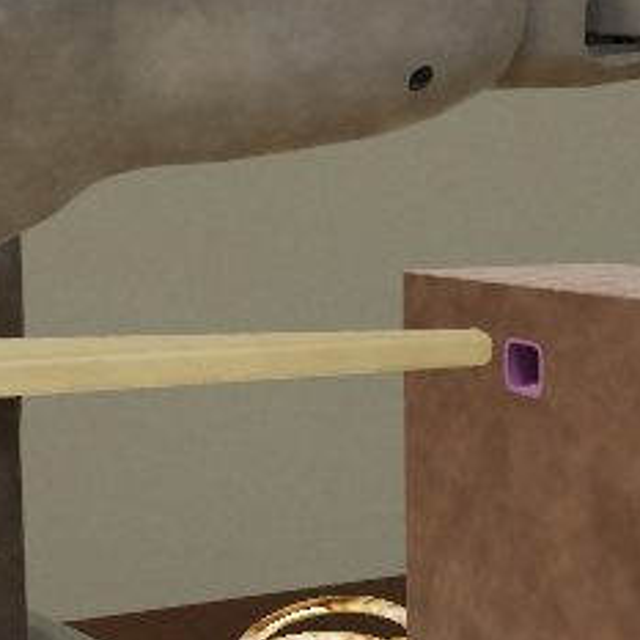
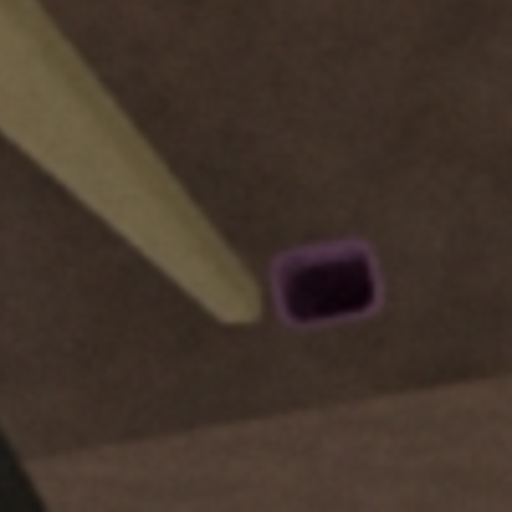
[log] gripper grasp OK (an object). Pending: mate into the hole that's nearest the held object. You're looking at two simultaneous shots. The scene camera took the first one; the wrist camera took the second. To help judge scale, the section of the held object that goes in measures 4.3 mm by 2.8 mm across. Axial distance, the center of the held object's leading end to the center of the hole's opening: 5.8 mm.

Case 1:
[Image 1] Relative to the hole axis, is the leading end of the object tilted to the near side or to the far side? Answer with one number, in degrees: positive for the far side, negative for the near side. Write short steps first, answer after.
If it were straight, the object would be seen about 62° from end-on
It's seen about 62° from end-on
Its tail end leans 62 - 62 = 0°
=> 0
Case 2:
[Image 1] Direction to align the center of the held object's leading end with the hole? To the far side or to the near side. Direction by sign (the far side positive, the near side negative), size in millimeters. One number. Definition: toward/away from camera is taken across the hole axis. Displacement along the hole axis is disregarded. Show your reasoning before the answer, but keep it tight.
Image 1: leading end at [484, 346], hole at [523, 367]
Image 2: leading end at [240, 302], hole at [326, 283]
Let g be the gap along the axis, d the offset away from image 1's camera, and s the offset downward in image 1
s ≈ -1.9 mm
In image 1 it looks 3.0 mm out along the axis: 0.87 g + 0.5 d + 0.01 s = 3.0
In image 2 it looks -4.6 mm across the axis (right is positive): 0.93 d + 0.37 s = -4.6
Solving: g = 5.9 mm, d = -4.2 mm
=> 4.2
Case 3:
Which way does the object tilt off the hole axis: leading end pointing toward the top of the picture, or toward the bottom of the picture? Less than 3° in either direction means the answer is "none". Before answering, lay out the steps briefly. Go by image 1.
Leading end at [484, 346]
30 mm back along its center line: [112, 362]
If it were straight, that would be at [113, 371]
The difference has a component of 9.2 px toward the top of the picture
At about 14.0 px/mm, that's 9.2 / 14.0 = 0.7 mm
Its tail end leans asin(0.7 / 30) = 1° that way, so its leading end points toward the bottom of the picture
=> none
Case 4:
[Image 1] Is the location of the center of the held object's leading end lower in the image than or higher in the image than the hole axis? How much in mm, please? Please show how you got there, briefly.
Leading end at [484, 346], hole at [523, 367]
Gap along the axis ≈ 5.8 mm
Pushed straight in, it lands at [546, 342]
Its miss has a component of 22.8 px toward the top of the picture
Scale that way ≈ 11.77 px/mm
Offset = 22.8 / 11.77 = 1.9 mm
=> 1.9 mm higher
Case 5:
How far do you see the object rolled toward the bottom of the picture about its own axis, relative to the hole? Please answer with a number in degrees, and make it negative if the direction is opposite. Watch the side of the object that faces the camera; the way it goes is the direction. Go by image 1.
7
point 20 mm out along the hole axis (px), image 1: [305, 383]
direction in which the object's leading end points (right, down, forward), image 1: [0.92, -0.03, 0.39]
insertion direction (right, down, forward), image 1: [0.92, -0.05, 0.39]
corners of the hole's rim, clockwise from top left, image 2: [275, 259], [364, 241], [378, 308], [288, 325]
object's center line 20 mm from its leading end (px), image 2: [120, 178]
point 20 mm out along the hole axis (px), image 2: [210, 153]
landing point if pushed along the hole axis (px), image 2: [273, 337]
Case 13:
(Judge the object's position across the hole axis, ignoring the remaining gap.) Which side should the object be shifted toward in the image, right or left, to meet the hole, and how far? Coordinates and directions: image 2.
Right, 3.9 mm
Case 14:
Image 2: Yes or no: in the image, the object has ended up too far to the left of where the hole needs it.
Yes
